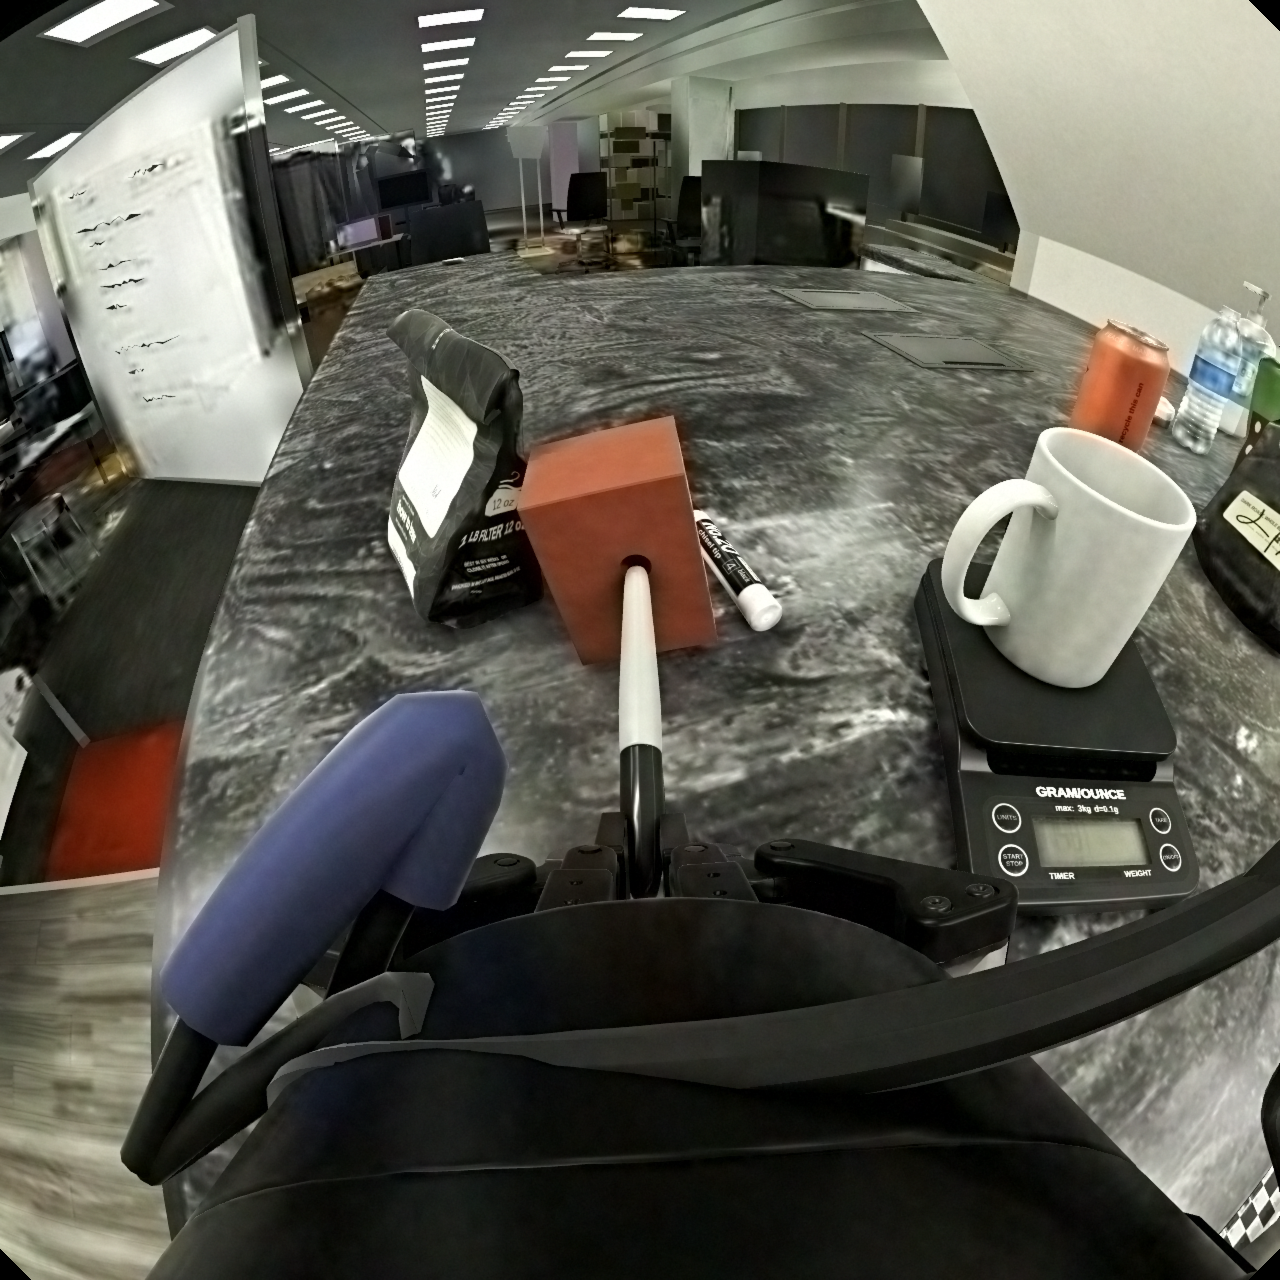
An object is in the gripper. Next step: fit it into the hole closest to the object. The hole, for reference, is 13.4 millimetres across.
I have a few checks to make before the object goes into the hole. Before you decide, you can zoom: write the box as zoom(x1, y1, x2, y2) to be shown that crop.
zoom(570, 500, 700, 630)
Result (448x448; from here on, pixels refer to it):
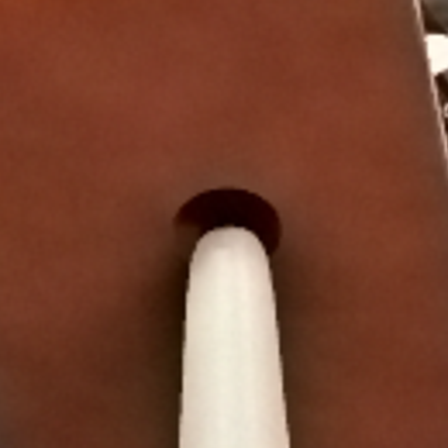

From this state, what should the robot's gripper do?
Tilt the object's back end 4° toward the viewer, pivoting on its leading end. Then slide it straight in.

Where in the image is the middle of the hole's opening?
(226, 232)

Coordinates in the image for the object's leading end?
(229, 242)

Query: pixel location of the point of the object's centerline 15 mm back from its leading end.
(231, 329)

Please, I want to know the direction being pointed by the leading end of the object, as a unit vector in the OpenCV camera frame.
[-0.02, -0.75, 0.66]

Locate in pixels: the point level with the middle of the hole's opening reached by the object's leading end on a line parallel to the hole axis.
(228, 233)

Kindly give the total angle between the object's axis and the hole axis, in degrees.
4
